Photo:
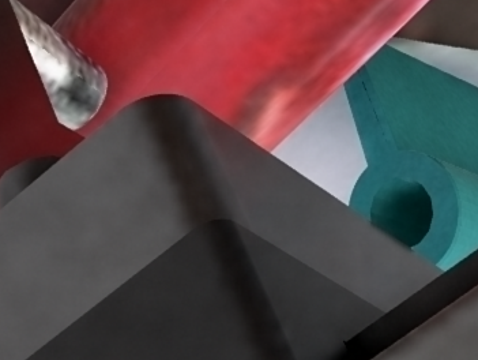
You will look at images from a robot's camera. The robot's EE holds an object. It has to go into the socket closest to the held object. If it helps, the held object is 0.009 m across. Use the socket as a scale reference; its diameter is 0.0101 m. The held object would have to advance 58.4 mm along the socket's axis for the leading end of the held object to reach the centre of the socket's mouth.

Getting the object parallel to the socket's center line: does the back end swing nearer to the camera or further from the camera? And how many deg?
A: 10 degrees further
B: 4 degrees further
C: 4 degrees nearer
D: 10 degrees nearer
C
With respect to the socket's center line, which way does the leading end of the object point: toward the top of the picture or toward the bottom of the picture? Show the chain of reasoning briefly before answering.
Leading end at (80, 99)
10 mm back along its center line: (19, 54)
If it were straight, that would be at (13, 76)
The difference has a component of 23.3 px toward the top of the picture
At about 9.22 px/mm, that's 23.3 / 9.22 = 2.5 mm
Its back end leans asin(2.5 / 10) = 14° that way, so its leading end points toward the bottom of the picture
Answer: down
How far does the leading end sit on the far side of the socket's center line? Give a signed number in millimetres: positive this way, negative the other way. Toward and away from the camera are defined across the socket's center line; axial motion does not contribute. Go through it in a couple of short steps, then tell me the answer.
Leading end at (80, 99), socket at (400, 213)
Gap along the axis ≈ 58.4 mm
Pushed straight in, it lands at (380, 204)
Its miss has a component of 22.2 px further from the camera
Scale that way ≈ 6.22 px/mm
Offset = 22.2 / 6.22 = 3.6 mm
Answer: 3.6
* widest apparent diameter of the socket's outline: 73 px
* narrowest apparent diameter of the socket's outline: 62 px
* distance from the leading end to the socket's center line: 3.6 mm
